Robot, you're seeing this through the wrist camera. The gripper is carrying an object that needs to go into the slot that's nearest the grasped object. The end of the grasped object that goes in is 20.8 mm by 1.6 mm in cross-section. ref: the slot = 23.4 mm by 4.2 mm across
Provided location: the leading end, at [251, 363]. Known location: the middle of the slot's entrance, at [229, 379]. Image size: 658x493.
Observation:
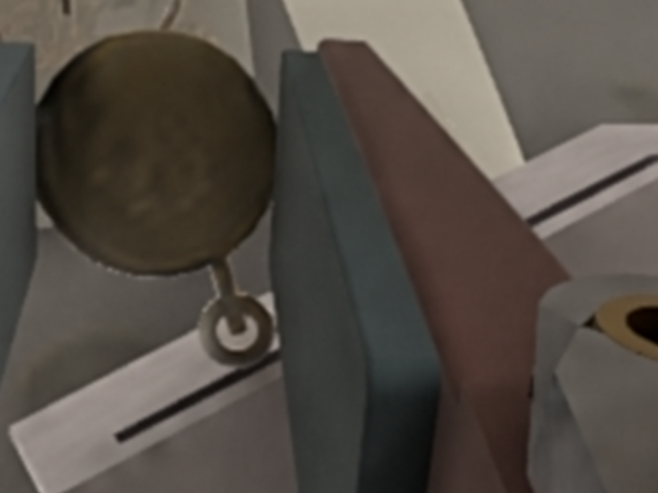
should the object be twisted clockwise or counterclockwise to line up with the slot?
counterclockwise
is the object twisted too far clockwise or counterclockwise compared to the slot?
clockwise
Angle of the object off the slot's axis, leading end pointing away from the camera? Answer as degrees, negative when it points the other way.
9
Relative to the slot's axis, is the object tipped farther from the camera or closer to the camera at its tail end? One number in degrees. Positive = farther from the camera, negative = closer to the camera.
-9
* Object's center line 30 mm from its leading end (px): [108, 57]
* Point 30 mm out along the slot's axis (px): [85, 69]
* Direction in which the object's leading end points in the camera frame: [0.39, 0.81, 0.43]
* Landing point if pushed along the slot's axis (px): [254, 368]
